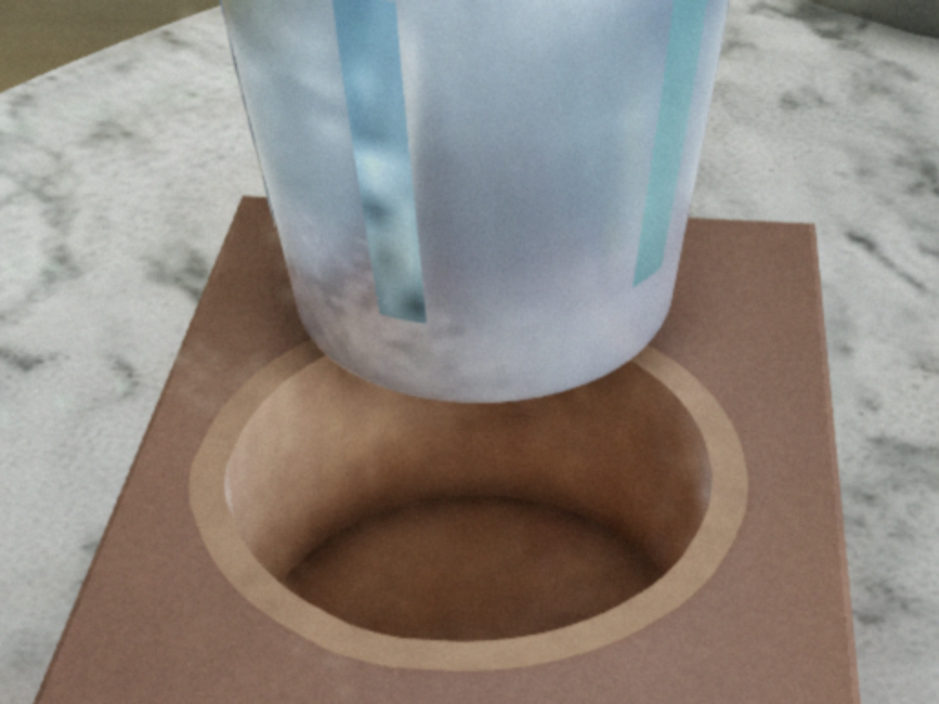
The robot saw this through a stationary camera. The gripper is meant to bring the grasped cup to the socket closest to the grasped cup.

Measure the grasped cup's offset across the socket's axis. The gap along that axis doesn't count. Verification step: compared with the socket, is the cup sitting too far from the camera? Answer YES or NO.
YES
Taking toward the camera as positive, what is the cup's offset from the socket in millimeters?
-43.5 mm
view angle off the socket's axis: 50°
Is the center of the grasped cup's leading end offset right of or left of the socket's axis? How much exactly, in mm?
2.4 mm right
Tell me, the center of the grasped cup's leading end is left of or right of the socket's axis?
right
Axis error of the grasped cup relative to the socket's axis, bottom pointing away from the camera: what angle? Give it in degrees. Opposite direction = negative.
-1
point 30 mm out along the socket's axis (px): (465, 304)
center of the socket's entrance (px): (468, 464)
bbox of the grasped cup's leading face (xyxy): [300, 206, 661, 409]
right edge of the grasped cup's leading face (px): (661, 296)
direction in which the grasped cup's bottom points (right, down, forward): [0.00, 0.78, 0.63]
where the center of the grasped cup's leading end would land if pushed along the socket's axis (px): (481, 302)
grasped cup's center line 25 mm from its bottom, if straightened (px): (479, 173)
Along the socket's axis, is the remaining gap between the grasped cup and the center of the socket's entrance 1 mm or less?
yes
